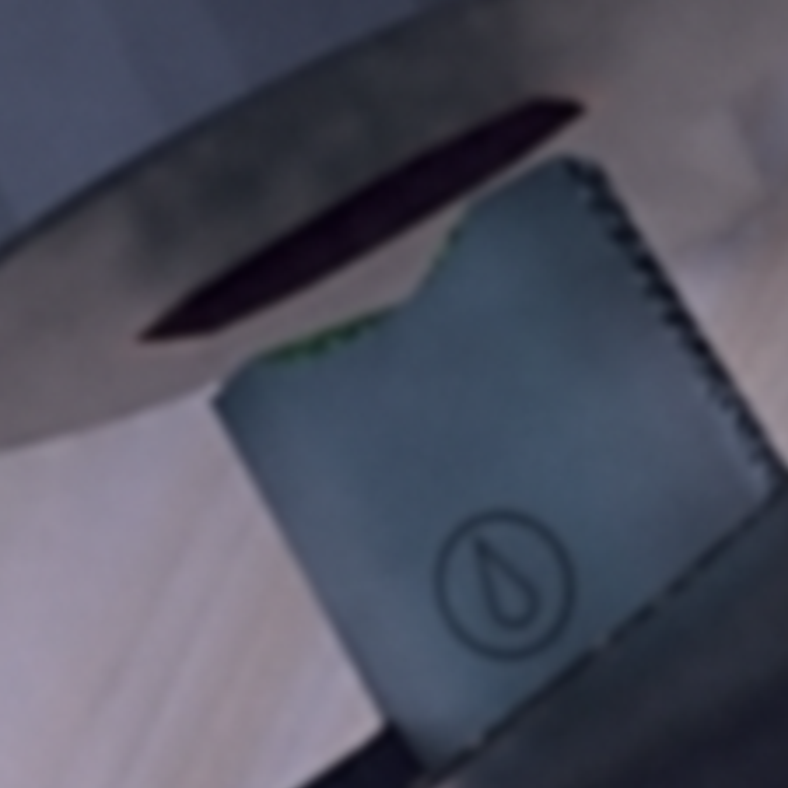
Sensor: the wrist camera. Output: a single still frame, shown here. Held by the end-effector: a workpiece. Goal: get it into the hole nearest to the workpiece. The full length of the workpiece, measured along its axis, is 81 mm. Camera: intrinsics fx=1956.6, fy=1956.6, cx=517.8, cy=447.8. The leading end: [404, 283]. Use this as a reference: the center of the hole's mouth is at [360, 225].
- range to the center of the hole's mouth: 10.4 cm
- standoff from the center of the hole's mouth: 3.6 mm
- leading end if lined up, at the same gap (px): [391, 286]
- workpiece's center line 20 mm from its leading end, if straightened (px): [574, 621]
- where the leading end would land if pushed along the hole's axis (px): [374, 223]
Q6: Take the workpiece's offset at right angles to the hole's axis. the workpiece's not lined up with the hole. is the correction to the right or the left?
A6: to the left
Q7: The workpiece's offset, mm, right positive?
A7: 0.7 mm
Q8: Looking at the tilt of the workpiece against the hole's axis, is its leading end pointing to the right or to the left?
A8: left
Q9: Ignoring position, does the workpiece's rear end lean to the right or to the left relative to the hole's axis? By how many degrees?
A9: right, 3°
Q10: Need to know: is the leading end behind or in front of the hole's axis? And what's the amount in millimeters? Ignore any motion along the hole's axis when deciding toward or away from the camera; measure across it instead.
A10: behind, 1.1 mm
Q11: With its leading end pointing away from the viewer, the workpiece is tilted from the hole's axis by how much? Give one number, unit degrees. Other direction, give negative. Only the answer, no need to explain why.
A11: 4
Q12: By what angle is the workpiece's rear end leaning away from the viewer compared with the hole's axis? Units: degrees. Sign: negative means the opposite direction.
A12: -4
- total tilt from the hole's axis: 5°
